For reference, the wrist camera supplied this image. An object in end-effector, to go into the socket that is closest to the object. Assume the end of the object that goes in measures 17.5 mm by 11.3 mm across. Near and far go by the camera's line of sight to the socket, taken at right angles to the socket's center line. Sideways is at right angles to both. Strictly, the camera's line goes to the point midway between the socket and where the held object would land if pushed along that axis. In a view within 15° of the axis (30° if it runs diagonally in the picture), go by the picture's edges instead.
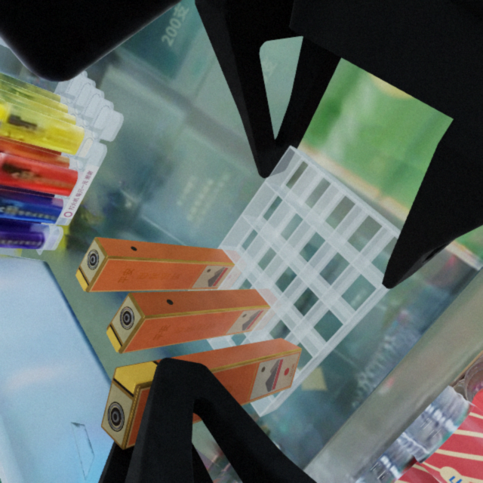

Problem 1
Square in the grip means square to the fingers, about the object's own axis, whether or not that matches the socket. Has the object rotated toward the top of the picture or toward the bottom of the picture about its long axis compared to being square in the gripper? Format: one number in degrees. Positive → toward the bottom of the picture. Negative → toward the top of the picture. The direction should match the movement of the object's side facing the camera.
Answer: -24

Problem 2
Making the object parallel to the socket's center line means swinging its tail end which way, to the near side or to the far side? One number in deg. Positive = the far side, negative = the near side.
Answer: -1

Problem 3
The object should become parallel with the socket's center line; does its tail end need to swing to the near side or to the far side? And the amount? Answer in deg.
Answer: 1° to the near side

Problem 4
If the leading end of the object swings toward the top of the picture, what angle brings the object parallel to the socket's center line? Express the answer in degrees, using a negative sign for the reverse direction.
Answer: 1

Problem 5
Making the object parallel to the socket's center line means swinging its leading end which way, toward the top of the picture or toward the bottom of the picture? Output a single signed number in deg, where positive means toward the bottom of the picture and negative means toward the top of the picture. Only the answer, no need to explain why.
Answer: -1

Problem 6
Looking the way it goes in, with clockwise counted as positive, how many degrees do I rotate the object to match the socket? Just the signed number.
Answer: +25

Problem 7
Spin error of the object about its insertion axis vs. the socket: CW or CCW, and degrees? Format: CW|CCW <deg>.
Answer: CCW 25

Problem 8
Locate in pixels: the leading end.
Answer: (286, 362)

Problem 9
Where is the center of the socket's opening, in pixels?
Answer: (288, 359)

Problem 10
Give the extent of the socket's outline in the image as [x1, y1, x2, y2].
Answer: [266, 332, 312, 386]

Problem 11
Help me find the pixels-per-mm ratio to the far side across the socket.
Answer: 2.0

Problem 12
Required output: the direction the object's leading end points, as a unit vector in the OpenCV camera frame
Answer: [0.62, 0.09, 0.78]

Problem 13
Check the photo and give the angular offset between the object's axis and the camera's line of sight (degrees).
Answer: 33

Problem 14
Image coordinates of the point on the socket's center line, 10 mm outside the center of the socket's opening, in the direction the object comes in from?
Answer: (276, 363)

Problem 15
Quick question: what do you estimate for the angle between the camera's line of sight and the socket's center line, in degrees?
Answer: 32

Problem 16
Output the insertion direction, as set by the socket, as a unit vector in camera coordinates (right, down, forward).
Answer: [0.60, 0.08, 0.79]

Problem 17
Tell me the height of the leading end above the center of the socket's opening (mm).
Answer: 2

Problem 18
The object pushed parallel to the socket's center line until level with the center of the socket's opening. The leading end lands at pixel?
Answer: (289, 361)
